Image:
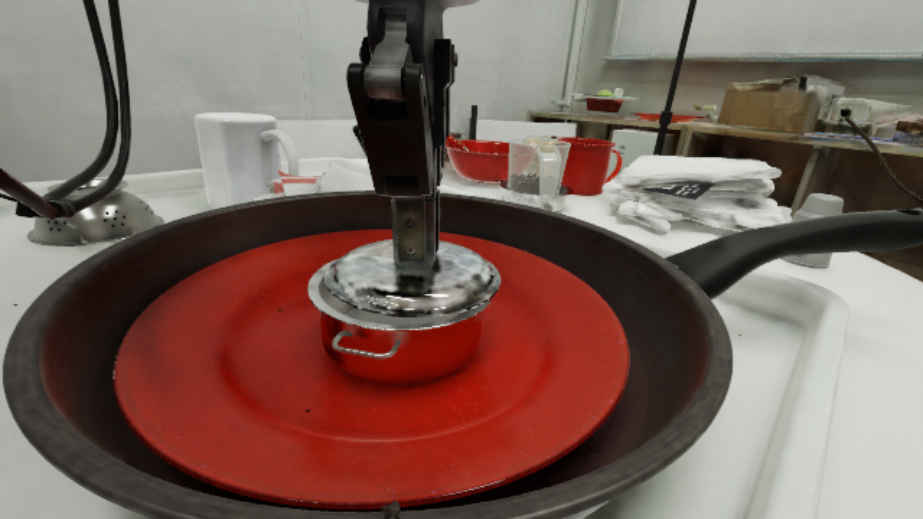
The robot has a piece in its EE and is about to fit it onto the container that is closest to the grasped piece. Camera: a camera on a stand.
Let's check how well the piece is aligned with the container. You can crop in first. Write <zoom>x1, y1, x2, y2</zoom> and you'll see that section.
<zoom>270, 150, 600, 480</zoom>
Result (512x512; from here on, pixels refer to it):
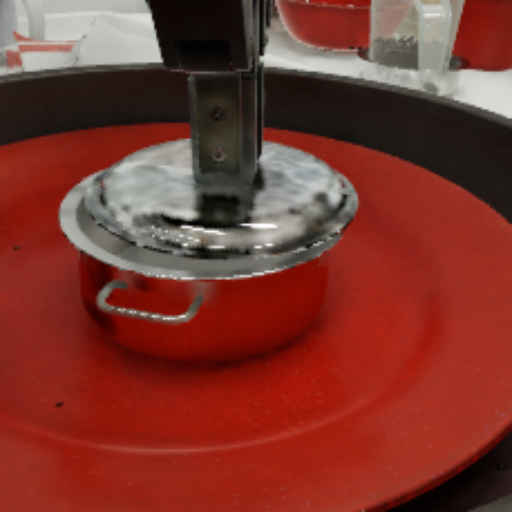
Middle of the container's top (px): x=208, y=203
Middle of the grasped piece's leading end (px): x=225, y=192
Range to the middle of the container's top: 23.6 cm
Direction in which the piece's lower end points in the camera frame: [-0.06, 0.92, 0.38]
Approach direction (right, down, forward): [-0.06, 0.92, 0.38]
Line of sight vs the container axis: 64°
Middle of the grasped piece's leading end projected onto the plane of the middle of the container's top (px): x=225, y=196
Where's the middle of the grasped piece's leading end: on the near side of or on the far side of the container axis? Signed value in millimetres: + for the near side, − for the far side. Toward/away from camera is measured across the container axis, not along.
-6
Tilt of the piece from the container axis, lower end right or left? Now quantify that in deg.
0°
